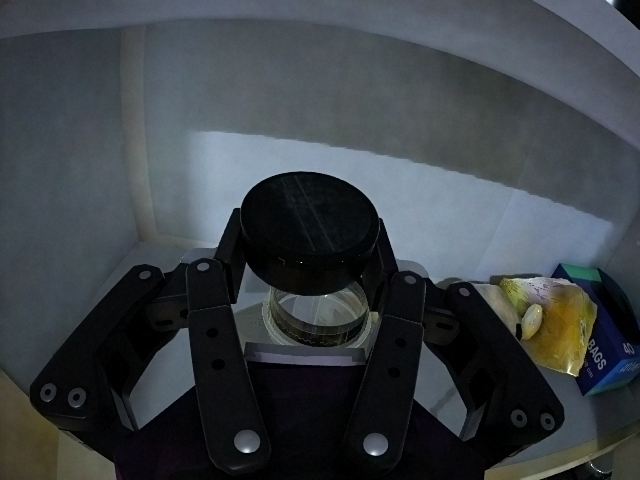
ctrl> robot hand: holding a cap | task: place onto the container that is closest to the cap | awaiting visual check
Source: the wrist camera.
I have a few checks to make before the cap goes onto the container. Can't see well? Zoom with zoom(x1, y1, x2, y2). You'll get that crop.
zoom(170, 120, 430, 380)
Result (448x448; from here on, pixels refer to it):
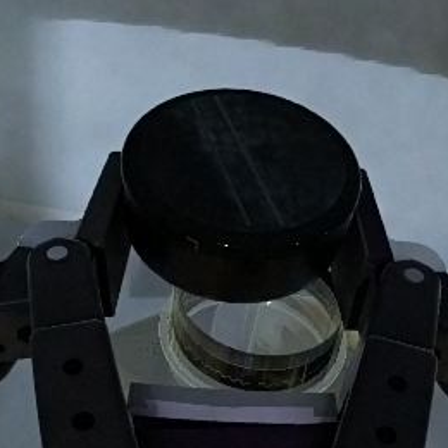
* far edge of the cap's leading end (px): [249, 145]
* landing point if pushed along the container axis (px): [225, 279]
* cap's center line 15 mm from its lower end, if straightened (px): [242, 160]
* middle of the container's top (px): [262, 290]
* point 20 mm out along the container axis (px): [274, 232]
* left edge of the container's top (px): [174, 274]
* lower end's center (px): [234, 212]
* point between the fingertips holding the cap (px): [235, 184]
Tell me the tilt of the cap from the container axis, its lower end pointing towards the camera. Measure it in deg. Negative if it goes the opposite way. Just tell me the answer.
-11.4
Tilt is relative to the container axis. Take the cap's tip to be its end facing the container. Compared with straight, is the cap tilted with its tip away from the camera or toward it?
It's tilted with its tip away from the camera.
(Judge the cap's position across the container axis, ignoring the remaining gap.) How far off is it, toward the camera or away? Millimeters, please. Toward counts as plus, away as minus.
-1.6 mm
